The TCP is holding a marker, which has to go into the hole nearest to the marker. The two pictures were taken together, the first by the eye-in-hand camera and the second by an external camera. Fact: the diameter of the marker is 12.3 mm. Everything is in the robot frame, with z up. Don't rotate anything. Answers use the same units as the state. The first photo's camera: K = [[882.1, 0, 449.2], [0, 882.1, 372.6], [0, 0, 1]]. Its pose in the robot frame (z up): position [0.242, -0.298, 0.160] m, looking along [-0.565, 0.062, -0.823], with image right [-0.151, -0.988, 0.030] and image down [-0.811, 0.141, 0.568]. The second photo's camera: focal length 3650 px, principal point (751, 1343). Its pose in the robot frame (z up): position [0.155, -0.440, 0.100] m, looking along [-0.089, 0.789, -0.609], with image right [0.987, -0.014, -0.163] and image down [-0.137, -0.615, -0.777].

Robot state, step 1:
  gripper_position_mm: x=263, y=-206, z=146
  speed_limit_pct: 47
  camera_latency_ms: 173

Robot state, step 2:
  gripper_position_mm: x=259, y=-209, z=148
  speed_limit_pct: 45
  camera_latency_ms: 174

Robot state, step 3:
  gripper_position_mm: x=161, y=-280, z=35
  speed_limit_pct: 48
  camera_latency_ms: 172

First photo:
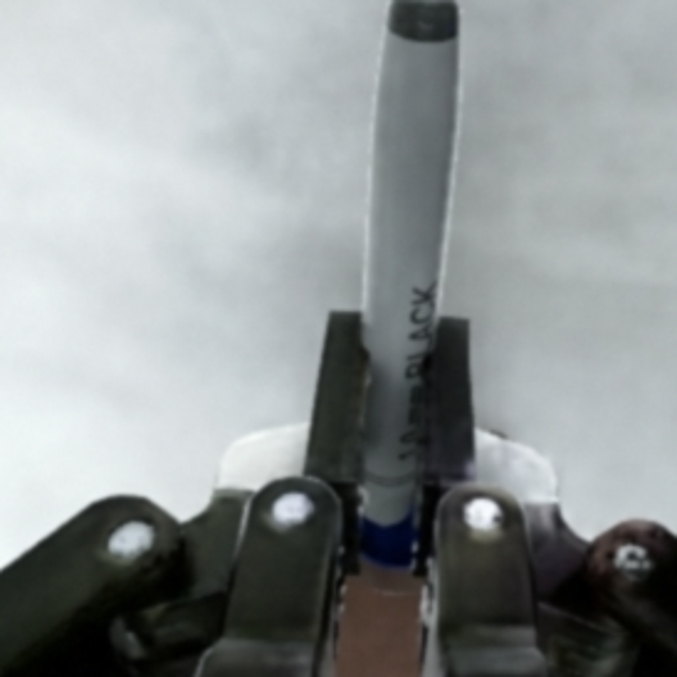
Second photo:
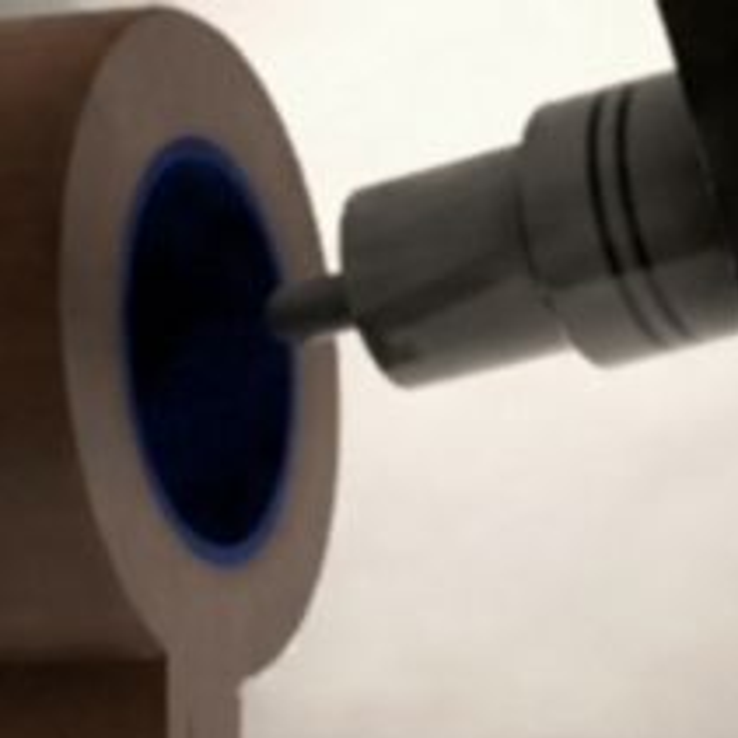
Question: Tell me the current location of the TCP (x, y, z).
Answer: x=161, y=-280, z=35
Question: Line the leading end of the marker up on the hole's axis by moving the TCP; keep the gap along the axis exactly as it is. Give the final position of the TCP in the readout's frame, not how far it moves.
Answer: x=160, y=-283, z=35
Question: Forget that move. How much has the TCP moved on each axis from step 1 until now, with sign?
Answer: x=-102, y=-74, z=-111
